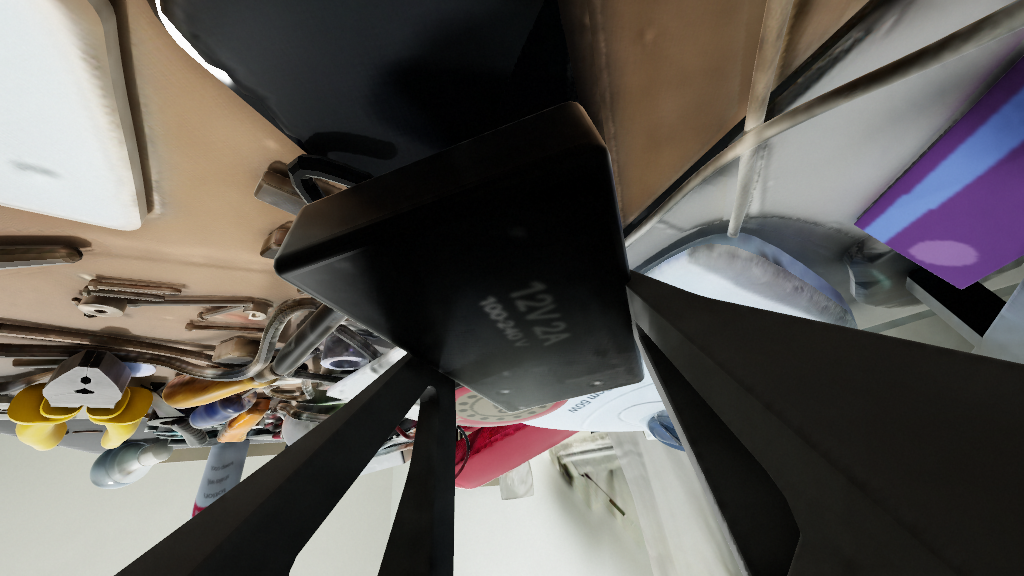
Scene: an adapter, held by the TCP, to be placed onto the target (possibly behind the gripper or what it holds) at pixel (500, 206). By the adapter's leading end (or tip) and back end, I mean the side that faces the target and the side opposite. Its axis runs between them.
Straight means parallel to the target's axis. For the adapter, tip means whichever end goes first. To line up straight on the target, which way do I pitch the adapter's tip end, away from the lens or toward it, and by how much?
Toward the lens, 10°
